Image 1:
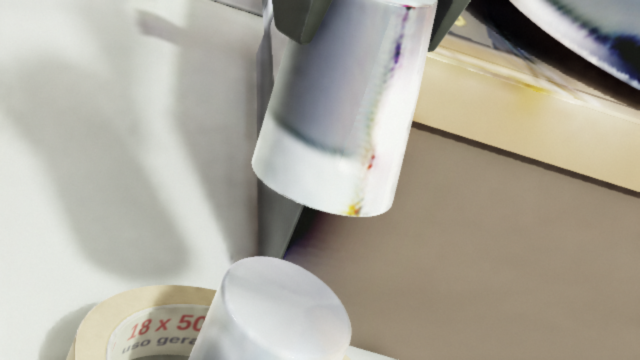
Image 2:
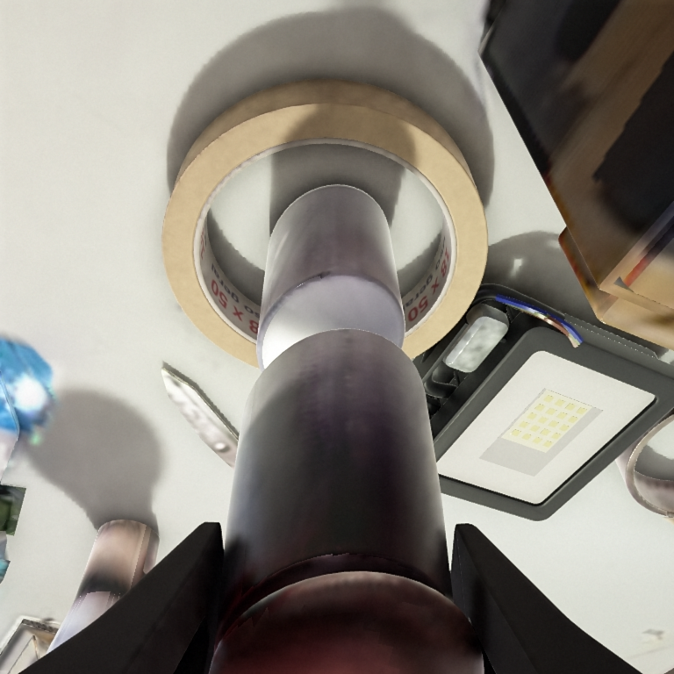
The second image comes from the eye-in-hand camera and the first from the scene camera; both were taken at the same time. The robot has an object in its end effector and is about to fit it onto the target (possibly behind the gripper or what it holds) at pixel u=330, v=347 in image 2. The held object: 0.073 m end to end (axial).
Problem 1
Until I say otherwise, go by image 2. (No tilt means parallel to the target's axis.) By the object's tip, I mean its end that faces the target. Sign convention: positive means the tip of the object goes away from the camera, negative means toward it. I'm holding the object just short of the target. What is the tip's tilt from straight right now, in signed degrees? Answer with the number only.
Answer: 13
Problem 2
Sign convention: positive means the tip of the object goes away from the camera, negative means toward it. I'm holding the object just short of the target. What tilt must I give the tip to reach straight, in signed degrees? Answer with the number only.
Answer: -13
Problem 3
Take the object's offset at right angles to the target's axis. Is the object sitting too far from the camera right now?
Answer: No
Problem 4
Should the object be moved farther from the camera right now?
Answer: Yes
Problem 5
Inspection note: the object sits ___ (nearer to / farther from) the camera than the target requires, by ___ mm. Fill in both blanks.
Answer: Nearer to, 8.5 mm
